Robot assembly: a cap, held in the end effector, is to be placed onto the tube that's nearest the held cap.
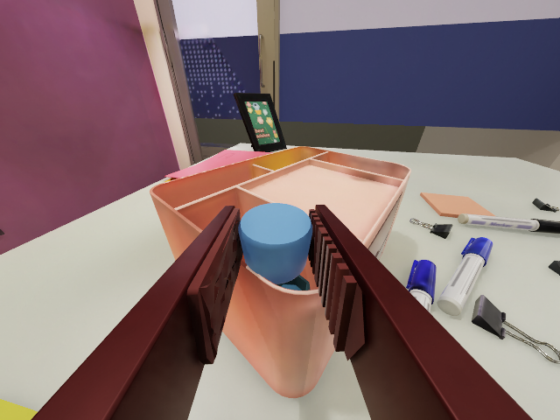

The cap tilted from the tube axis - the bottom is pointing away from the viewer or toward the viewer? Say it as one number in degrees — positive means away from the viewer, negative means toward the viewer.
1

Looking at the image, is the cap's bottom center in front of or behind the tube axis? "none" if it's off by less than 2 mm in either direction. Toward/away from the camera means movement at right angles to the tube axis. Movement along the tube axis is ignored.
none

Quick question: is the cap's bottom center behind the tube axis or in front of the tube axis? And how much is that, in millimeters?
In front, 0.7 mm

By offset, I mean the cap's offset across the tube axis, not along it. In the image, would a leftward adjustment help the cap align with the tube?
No
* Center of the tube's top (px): x=290, y=288
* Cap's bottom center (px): x=276, y=259
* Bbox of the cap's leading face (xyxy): [246, 240, 305, 285]
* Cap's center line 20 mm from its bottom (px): x=275, y=222
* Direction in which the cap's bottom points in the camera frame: [-0.01, 0.85, 0.53]
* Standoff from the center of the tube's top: 19.7 mm
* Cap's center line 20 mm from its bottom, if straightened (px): x=276, y=221
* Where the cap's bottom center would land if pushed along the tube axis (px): x=276, y=289
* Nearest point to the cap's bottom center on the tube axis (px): x=292, y=259
